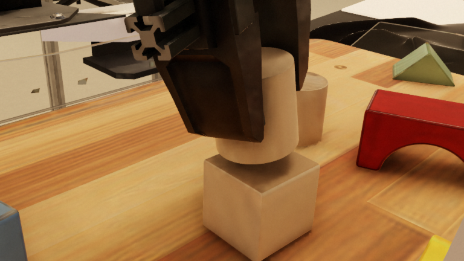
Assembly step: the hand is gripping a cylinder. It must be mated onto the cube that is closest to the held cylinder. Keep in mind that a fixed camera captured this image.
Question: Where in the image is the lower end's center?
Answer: (257, 141)
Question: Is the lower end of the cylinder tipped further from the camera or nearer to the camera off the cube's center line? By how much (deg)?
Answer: 4° further
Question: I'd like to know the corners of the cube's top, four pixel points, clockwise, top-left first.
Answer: (202, 158), (261, 134), (321, 163), (262, 194)
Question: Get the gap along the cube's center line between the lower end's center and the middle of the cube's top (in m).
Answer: 0.0065
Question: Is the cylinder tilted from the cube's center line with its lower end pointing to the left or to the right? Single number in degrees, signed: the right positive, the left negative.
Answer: 8
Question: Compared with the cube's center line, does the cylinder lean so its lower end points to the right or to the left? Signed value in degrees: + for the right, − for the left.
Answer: 8
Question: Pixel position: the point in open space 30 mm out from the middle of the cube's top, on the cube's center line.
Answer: (267, 80)
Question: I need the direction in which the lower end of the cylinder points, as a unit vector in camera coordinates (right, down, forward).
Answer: [0.12, 0.87, 0.49]
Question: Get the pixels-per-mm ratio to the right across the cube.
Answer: 2.8
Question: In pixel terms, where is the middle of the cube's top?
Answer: (261, 161)
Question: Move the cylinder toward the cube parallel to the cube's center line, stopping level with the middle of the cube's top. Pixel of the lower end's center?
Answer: (256, 158)
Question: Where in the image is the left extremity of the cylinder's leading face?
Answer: (216, 144)
